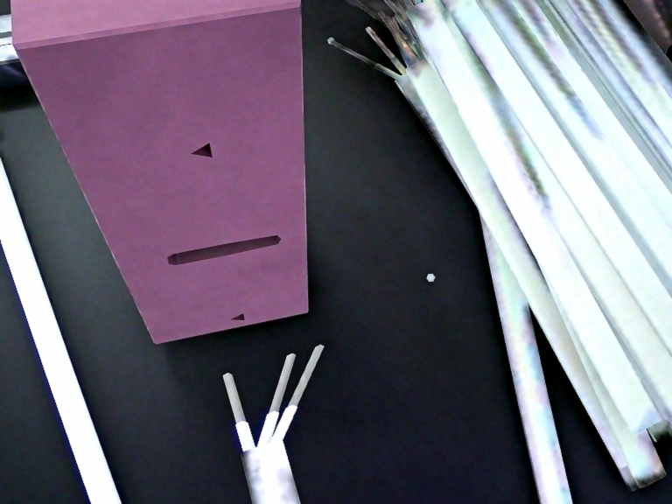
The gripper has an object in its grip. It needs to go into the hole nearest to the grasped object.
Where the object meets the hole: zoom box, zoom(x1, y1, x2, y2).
zoom(30, 104, 430, 504)
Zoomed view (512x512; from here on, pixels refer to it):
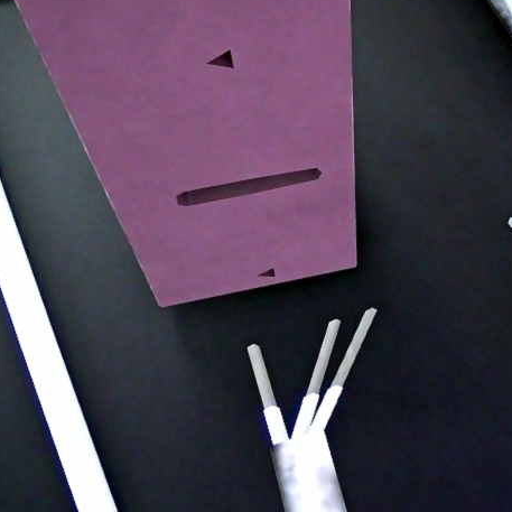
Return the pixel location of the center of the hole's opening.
(250, 186)
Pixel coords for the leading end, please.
(313, 329)
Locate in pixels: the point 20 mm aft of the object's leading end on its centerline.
(346, 428)
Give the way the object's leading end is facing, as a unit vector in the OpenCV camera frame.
[-0.32, -0.69, 0.65]
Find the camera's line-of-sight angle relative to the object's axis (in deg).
55°
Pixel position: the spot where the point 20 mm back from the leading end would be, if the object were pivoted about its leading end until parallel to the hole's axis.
(337, 442)
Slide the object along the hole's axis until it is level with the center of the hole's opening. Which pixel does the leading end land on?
(286, 207)
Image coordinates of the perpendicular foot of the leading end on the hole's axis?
(274, 314)
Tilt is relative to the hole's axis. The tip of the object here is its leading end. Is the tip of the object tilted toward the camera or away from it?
away
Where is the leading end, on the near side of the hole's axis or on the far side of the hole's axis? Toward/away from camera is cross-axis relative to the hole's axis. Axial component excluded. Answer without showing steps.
Far side
